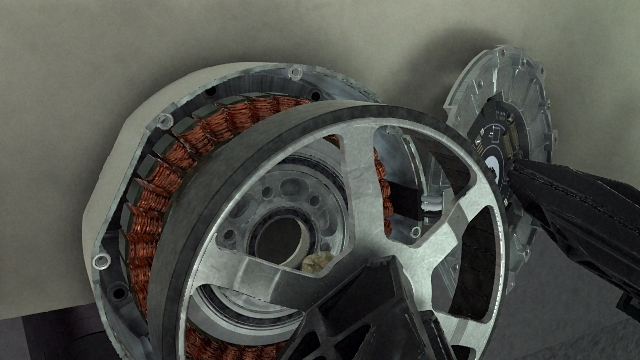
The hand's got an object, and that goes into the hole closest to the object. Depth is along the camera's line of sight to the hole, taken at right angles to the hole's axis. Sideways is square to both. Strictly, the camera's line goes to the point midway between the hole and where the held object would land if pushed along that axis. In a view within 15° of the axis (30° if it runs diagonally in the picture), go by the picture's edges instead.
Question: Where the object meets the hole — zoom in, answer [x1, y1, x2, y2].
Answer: [240, 180, 380, 320]
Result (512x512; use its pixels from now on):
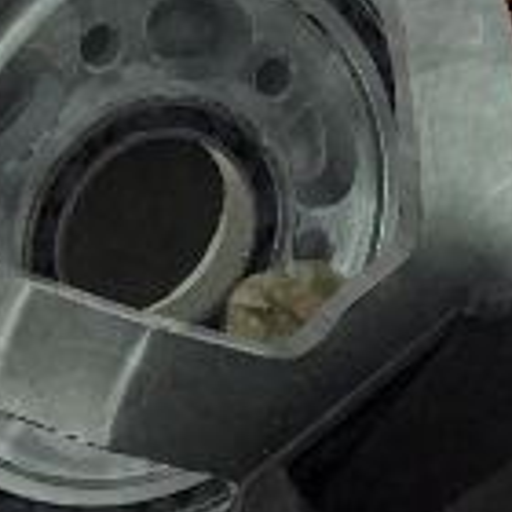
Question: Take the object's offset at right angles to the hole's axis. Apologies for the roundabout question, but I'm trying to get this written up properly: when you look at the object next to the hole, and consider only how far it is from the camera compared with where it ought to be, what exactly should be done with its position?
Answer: Move it closer to the camera
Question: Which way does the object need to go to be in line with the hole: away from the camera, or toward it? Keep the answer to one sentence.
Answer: It needs to go toward the camera.
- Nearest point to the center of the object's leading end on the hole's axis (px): (218, 279)
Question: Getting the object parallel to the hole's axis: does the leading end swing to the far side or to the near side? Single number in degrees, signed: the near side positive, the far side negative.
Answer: 1
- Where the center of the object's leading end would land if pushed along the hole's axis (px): (203, 267)
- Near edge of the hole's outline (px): (87, 183)
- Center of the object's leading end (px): (263, 311)
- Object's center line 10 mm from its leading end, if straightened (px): (335, 363)
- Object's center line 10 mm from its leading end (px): (332, 362)
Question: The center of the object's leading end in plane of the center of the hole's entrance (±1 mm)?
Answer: No
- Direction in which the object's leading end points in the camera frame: [-0.47, -0.20, 0.86]
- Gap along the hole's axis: 9.5 mm
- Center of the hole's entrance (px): (159, 236)
